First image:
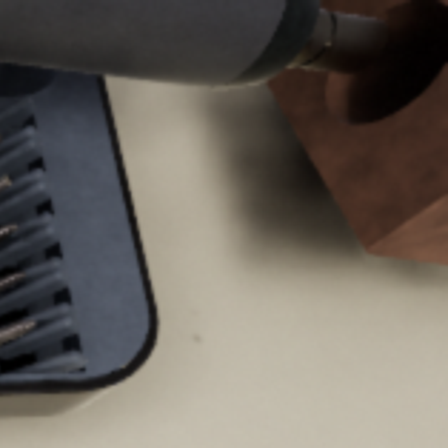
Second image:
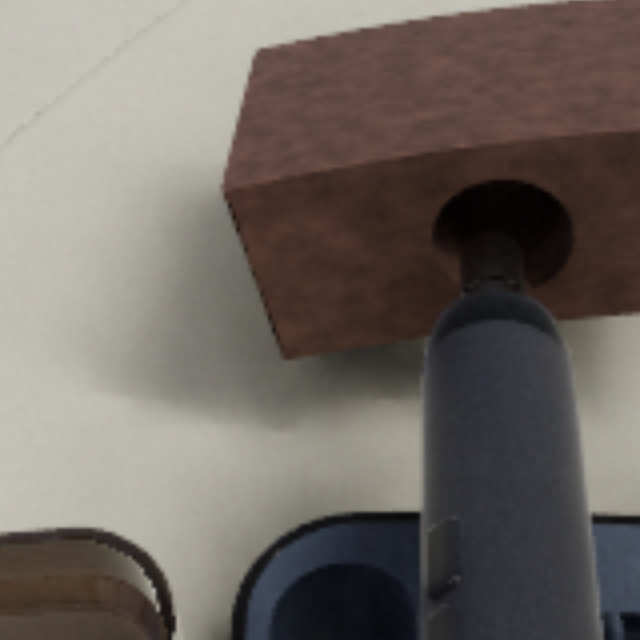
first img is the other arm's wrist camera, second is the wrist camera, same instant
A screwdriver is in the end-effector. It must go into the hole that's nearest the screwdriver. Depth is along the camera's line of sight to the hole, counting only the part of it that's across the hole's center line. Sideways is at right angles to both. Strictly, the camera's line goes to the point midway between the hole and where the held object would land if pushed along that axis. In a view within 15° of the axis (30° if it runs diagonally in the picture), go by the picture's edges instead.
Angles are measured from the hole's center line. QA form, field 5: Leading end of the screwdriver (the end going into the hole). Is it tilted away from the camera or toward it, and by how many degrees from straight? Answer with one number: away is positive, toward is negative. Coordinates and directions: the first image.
-2°

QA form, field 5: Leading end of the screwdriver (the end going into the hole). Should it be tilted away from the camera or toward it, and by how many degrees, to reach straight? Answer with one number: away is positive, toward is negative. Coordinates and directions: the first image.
2°

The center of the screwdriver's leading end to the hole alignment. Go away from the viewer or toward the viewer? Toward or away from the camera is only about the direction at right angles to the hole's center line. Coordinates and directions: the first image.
toward
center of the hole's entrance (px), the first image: (386, 63)
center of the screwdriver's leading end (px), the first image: (364, 47)
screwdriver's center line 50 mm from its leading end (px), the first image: (90, 7)
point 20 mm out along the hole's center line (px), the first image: (289, 44)
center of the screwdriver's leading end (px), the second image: (490, 254)
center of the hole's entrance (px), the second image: (503, 238)
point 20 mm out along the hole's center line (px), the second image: (512, 324)
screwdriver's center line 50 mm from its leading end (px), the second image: (507, 543)
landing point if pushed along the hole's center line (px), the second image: (488, 235)
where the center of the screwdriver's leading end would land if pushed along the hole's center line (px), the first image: (386, 52)

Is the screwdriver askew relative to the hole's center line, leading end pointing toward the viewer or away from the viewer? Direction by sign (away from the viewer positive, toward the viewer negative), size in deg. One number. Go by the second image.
-3

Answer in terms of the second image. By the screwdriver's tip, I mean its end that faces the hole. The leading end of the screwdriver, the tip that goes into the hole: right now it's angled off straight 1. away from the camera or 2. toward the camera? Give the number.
2
